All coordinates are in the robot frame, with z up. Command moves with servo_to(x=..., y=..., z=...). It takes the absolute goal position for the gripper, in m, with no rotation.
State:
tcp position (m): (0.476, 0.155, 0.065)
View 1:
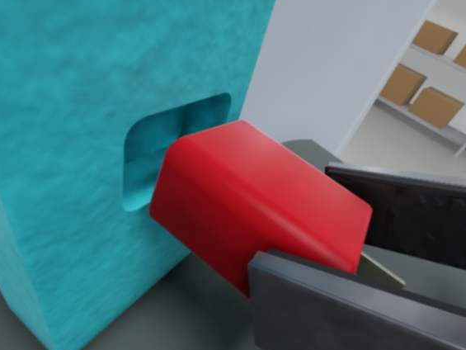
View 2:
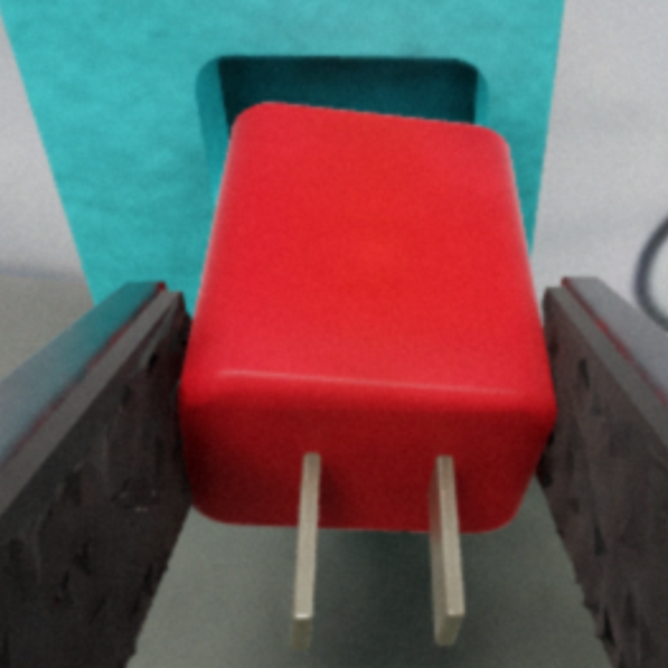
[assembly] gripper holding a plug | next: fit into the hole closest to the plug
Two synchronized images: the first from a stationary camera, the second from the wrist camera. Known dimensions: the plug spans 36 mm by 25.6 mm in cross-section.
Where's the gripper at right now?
(0.476, 0.155, 0.065)
